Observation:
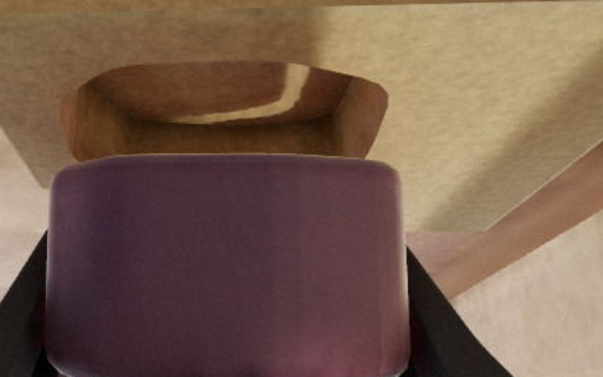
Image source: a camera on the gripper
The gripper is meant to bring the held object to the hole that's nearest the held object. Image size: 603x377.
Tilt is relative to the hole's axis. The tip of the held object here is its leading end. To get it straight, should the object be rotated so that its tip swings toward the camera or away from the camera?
Away from the camera

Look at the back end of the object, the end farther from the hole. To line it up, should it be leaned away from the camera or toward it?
Toward it

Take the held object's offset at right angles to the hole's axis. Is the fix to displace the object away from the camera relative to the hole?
Yes
